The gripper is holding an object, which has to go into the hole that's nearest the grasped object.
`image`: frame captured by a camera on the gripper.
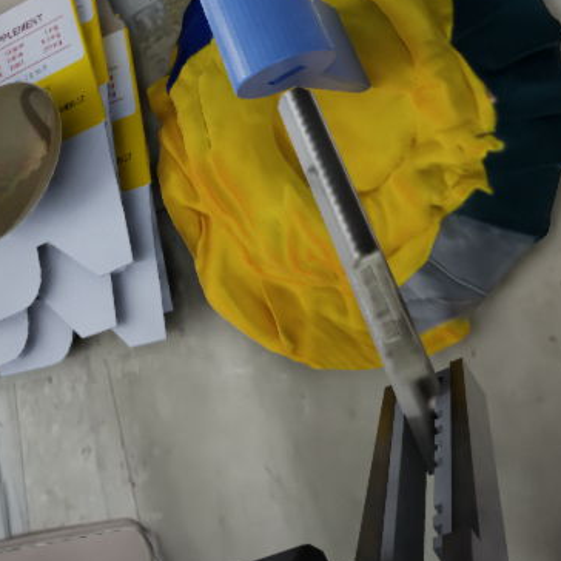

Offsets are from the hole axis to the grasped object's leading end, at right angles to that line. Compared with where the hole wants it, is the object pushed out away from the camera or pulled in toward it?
Pushed out
